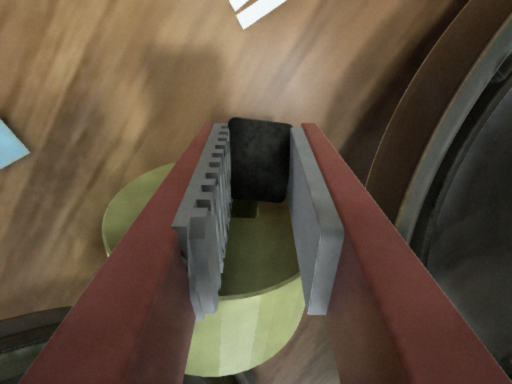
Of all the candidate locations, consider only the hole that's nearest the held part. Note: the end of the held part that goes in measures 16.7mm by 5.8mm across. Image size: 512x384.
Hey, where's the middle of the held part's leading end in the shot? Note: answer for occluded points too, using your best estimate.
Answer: [256, 201]
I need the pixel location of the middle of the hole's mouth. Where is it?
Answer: [221, 205]
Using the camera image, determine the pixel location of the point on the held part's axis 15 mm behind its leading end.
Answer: [260, 145]
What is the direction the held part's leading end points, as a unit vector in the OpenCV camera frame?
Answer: [-0.08, 0.96, 0.25]
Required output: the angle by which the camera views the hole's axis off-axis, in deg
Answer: 53.4
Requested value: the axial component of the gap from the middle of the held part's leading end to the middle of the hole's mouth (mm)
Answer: 4.0
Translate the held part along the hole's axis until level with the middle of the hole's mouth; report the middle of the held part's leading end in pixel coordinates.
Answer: [254, 212]
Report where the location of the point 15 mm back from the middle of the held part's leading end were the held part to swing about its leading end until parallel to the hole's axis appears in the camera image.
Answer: [261, 150]
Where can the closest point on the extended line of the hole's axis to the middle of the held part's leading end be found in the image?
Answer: [221, 193]
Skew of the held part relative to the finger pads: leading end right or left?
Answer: Left
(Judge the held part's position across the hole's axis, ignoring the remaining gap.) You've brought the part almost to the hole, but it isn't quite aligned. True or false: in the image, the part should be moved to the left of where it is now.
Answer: True
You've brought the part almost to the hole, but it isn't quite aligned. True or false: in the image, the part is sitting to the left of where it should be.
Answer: False
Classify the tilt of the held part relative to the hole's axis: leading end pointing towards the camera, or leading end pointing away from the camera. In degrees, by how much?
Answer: 18.6 deg towards
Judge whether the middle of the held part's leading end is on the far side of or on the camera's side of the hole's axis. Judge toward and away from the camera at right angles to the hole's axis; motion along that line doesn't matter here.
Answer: Camera's side
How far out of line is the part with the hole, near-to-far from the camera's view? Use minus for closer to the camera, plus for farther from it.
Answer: -2.5 mm
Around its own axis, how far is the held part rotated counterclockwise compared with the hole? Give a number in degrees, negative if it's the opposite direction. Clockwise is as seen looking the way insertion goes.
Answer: -3.8
